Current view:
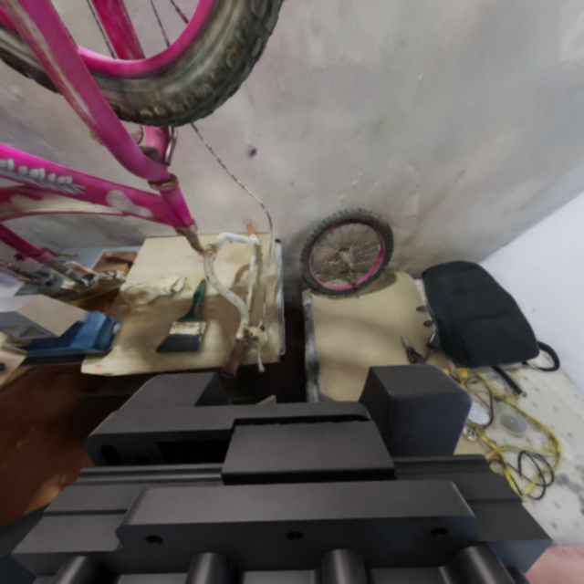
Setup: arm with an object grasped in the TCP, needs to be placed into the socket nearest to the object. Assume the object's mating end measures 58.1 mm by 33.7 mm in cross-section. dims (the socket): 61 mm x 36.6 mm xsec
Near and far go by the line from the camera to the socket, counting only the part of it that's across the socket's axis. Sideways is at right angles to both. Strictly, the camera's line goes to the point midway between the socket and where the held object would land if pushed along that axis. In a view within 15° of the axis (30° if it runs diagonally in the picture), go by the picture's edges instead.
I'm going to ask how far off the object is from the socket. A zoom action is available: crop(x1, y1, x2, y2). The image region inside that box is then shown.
crop(0, 280, 110, 390)
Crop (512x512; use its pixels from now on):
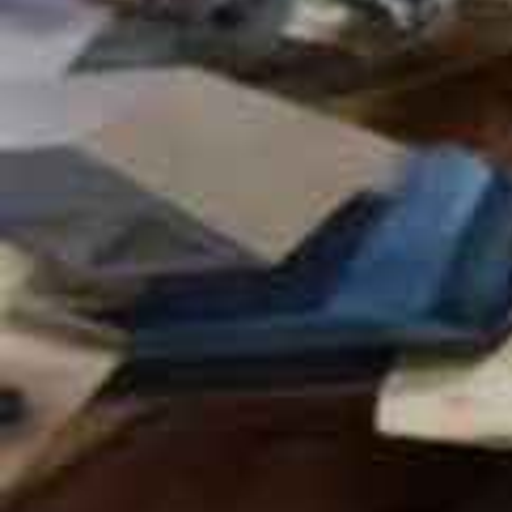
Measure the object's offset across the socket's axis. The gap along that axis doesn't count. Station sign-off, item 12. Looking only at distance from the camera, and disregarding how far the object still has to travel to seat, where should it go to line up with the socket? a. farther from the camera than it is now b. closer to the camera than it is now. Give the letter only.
a
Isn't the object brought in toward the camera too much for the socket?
Yes
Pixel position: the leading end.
(40, 310)
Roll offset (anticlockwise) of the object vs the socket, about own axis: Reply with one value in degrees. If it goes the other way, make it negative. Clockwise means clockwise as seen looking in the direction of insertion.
+6
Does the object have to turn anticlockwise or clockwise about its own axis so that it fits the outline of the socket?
Clockwise
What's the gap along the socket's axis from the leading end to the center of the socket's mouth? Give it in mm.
36.4 mm
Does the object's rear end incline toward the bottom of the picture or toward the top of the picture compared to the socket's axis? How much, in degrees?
Down, 7 degrees
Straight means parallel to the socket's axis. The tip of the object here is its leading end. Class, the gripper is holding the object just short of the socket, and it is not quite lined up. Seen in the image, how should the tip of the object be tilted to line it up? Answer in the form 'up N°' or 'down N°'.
down 7°
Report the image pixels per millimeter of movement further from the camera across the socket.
1.3
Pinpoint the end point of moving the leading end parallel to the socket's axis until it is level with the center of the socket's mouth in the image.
(138, 233)
